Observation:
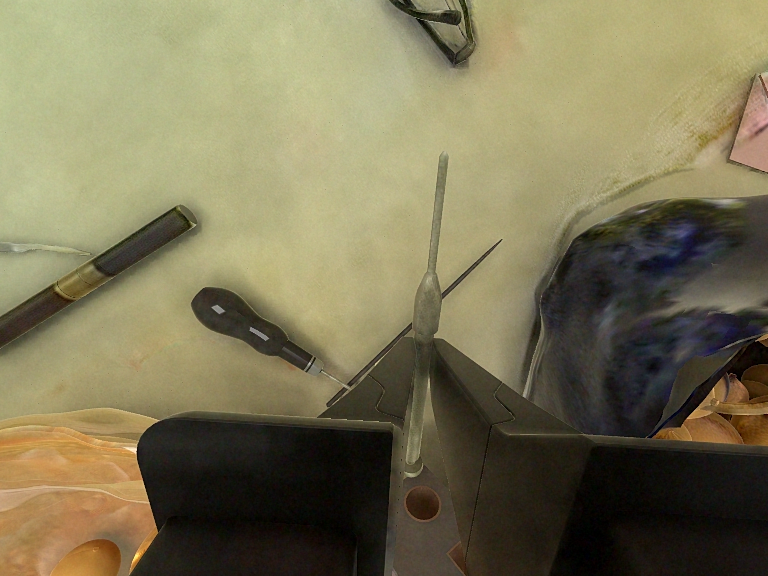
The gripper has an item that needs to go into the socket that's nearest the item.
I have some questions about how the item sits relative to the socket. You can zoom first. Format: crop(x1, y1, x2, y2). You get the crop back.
crop(330, 360, 510, 540)
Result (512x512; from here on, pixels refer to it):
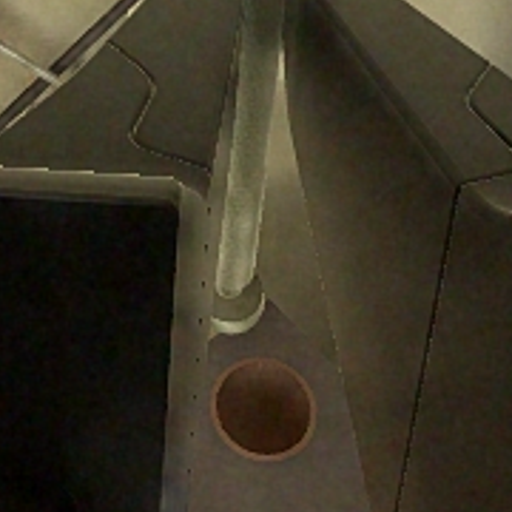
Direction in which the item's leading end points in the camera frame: [-0.03, 0.90, 0.44]
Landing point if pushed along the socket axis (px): (227, 390)
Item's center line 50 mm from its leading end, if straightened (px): (223, 13)
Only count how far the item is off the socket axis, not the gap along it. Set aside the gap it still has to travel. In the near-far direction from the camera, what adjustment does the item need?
Move it nearer the camera.
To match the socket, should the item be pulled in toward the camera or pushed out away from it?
Pulled in
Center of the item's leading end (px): (226, 305)
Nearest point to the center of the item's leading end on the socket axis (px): (263, 320)
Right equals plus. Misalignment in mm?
-5.5 mm
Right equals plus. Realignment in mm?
5.5 mm
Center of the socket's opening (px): (263, 406)
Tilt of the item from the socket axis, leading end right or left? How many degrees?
Left, 5°
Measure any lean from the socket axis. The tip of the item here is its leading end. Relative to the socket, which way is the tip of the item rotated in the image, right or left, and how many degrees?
Left, 5 degrees
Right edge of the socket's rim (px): (310, 409)
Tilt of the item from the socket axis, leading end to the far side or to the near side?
Far side
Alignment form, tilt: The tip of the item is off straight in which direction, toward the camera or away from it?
The tip is off straight by 7° away from the camera.
